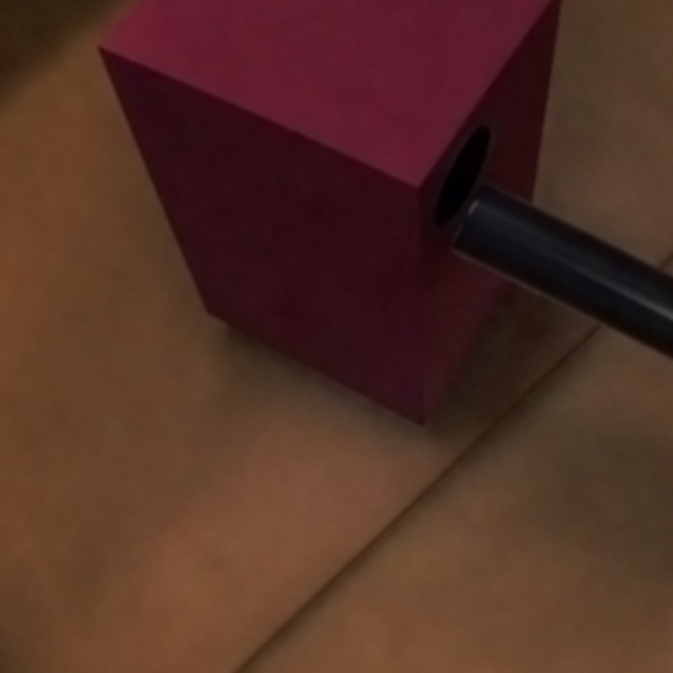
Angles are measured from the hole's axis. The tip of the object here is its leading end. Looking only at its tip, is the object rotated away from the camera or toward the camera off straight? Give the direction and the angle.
Toward the camera, 11°

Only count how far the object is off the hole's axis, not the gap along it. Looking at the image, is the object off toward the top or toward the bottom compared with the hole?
It's off toward the bottom of the image.

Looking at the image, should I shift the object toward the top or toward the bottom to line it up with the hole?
Shift it toward the top of the image.

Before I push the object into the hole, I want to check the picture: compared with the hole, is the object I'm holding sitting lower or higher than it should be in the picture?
lower
